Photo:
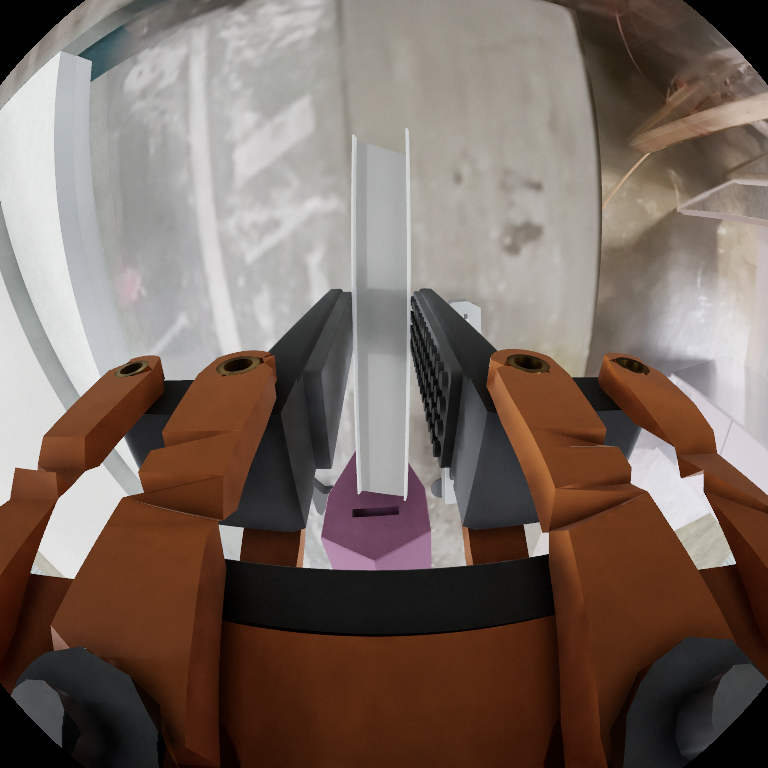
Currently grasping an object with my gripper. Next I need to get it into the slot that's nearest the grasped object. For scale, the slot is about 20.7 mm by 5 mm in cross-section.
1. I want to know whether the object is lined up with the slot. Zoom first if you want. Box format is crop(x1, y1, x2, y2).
crop(190, 270, 510, 590)
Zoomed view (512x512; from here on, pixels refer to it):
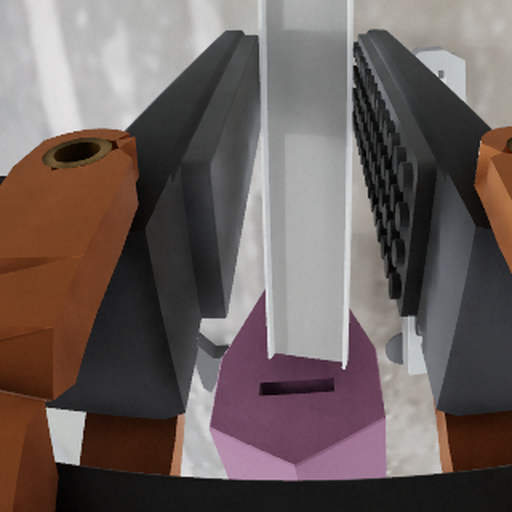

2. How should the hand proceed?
Tilt the object's back end 7 deg left and 10 deg to the near side, pivoting on its leading end. Roll it 14 deg counterclockwise, as seen from its back end. Move the object 0.004 m left and 0.006 m to the far side. Then push it straight in.

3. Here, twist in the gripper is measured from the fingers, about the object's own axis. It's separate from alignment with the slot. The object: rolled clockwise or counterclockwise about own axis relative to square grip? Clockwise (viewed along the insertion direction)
Clockwise

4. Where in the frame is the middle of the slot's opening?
(296, 387)

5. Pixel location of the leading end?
(307, 359)

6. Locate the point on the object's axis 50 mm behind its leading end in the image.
(306, 163)

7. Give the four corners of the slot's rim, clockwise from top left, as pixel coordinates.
(259, 382), (333, 377), (334, 391), (258, 395)

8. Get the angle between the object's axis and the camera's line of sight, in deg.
56 deg

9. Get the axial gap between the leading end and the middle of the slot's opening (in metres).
0.016 m

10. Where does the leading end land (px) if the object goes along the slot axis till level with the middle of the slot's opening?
(314, 400)

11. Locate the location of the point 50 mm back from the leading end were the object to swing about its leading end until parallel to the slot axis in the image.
(281, 179)
